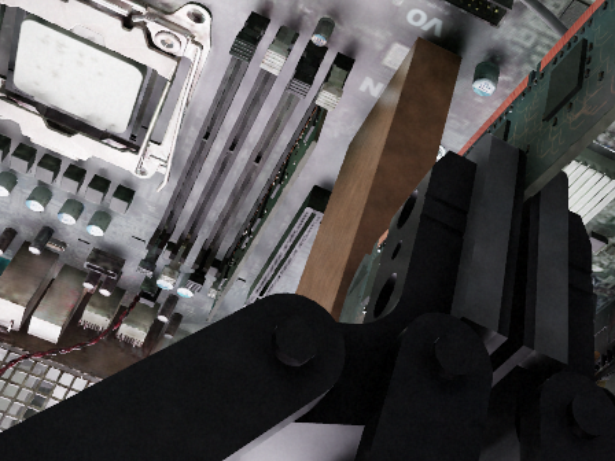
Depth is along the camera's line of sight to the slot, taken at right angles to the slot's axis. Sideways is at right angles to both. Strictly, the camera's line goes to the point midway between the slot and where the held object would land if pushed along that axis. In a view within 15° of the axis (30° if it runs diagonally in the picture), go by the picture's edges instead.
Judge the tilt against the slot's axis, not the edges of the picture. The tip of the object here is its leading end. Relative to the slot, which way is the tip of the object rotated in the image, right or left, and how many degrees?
Left, 2 degrees

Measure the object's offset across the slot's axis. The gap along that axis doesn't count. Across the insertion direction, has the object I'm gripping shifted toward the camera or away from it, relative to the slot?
It has shifted away from the camera.

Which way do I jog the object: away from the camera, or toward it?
toward

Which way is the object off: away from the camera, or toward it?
away

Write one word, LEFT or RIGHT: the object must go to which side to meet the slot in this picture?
RIGHT

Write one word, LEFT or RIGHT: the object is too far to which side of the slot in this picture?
LEFT

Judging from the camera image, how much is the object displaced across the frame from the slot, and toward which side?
1.8 mm toward the left
